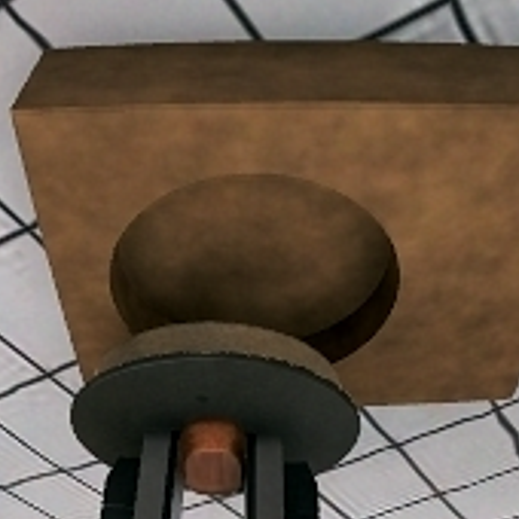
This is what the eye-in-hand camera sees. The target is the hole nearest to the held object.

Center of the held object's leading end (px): (216, 392)
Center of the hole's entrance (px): (254, 292)
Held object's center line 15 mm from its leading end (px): (213, 454)
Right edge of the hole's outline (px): (397, 295)
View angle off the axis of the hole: 45.4°
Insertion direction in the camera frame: [0.05, -0.63, 0.77]
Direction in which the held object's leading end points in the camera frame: [0.04, -0.70, 0.71]
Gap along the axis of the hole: 14 mm
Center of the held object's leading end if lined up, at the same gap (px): (254, 342)
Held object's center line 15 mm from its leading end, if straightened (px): (213, 451)
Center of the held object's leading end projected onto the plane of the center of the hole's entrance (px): (219, 343)

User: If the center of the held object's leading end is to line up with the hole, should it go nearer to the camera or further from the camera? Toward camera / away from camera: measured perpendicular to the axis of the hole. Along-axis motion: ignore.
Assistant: Nearer

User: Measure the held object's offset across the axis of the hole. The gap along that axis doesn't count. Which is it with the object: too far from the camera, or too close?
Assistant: Too far from the camera, 17 mm.

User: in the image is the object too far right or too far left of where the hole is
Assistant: too far left

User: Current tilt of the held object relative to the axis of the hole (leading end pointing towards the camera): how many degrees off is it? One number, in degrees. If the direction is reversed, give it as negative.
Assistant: 5.2

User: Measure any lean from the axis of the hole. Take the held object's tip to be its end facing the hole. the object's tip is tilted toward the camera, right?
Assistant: yes
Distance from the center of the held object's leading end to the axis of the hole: 19 mm
